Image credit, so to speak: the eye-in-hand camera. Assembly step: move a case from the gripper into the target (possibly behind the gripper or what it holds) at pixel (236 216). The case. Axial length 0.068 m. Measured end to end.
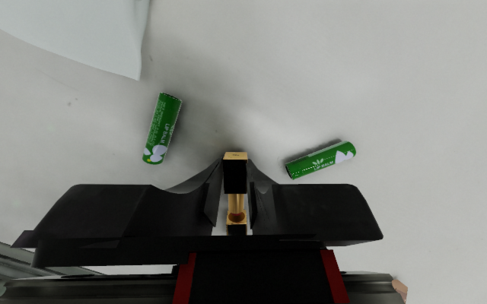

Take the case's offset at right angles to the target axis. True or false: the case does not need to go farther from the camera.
False
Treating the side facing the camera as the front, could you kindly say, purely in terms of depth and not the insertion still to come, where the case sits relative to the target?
In front of it
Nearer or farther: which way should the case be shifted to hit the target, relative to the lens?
Farther
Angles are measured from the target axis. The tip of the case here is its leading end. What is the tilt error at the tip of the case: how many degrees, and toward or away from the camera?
2° away from the camera
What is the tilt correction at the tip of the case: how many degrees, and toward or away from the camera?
2° toward the camera
